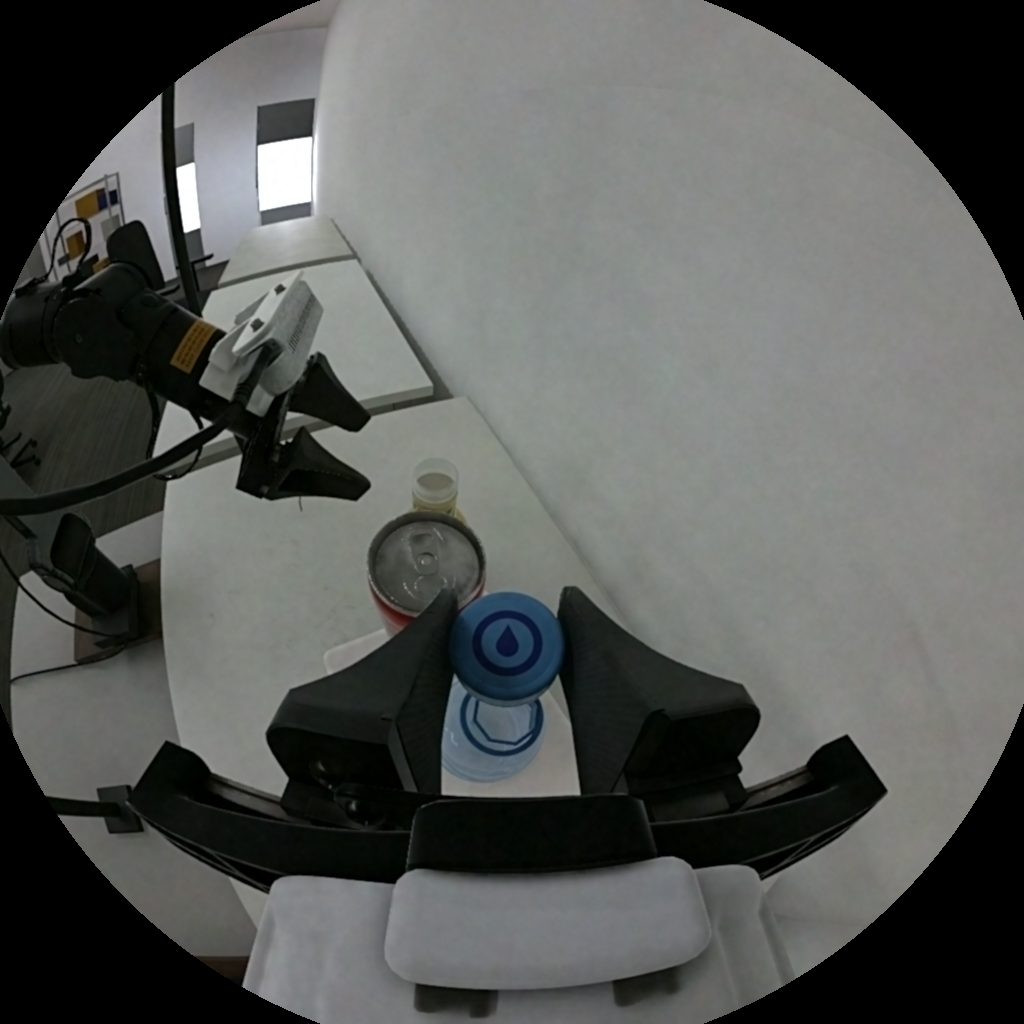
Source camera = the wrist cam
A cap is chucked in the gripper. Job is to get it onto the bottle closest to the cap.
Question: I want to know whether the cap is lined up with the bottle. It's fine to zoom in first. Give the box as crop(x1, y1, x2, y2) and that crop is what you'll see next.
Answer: crop(380, 550, 620, 790)
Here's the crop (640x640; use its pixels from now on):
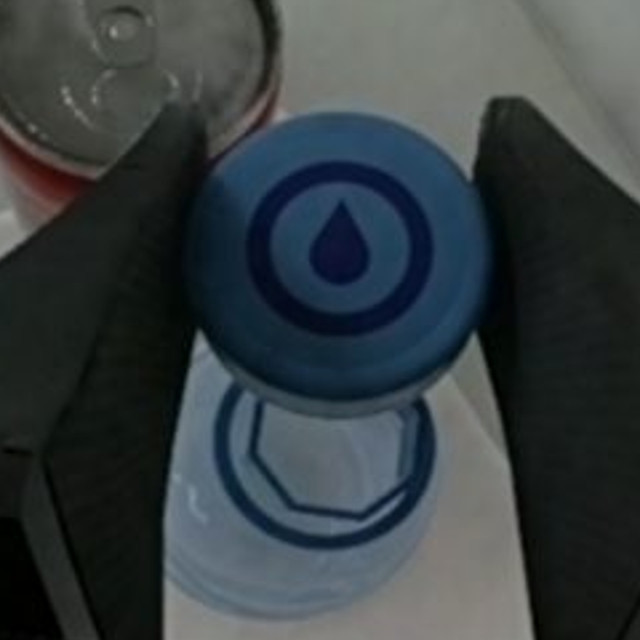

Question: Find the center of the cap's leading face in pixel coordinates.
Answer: (336, 280)

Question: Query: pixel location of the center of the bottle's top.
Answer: (338, 433)

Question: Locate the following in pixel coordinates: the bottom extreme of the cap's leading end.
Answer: (336, 421)

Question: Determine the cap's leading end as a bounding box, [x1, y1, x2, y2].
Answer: [193, 150, 479, 420]

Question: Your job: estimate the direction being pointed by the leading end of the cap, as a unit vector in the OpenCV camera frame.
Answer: [-0.04, 0.59, 0.80]

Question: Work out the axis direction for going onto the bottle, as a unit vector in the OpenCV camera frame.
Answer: [-0.18, 0.59, 0.79]

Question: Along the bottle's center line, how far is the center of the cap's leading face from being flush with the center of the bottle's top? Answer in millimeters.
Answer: Hard to tell when looking along the axis: about 30 to 45 mm. A look from the side would help.

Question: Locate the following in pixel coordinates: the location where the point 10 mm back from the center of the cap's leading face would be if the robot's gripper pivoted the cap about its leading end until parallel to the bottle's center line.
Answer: (353, 255)

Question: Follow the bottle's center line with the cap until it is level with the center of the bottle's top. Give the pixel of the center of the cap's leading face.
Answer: (299, 338)

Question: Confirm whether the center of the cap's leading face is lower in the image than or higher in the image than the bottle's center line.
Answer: higher

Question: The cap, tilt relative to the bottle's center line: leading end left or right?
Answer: right

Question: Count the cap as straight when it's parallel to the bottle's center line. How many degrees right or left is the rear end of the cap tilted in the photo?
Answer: 8° left.
